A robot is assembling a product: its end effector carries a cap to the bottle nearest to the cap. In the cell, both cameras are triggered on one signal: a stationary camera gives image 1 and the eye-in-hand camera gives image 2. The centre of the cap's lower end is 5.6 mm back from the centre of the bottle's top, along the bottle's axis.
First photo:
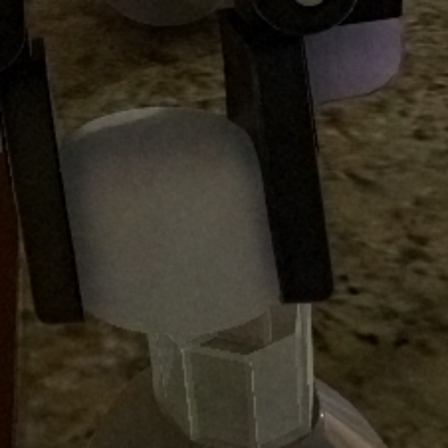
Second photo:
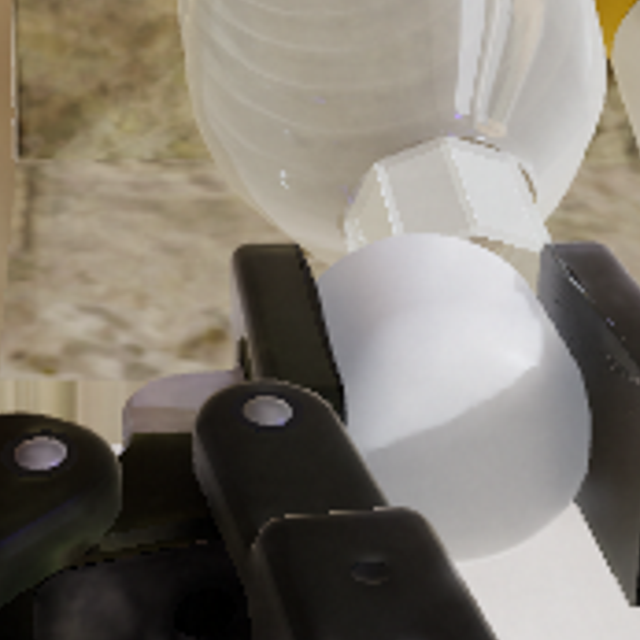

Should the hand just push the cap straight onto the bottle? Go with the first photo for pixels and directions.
No. Swing the cap's back end 2° right and 15° toward the camera, pivoting on its leading end. Shift the cap 7 mm right and 2 mm away from the camera. Then slide it straight on.
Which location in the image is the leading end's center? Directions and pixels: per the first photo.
(173, 281)
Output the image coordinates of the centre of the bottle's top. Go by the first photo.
(225, 299)
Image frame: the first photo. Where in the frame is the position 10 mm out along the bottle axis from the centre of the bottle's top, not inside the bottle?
(220, 245)
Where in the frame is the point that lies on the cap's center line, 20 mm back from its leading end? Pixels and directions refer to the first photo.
(153, 149)
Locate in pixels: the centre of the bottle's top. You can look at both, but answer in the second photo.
(471, 309)
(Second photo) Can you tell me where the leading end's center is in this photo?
(416, 355)
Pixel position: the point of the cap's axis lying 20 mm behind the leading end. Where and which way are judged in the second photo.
(454, 441)
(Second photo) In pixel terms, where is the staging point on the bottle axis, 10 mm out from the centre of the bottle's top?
(491, 368)
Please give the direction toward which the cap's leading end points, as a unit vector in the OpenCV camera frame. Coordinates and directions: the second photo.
[0.01, -0.26, 0.97]
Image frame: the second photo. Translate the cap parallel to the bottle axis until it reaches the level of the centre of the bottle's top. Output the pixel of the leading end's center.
(407, 322)
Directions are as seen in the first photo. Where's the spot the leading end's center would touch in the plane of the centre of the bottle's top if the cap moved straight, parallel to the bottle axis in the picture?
(177, 311)
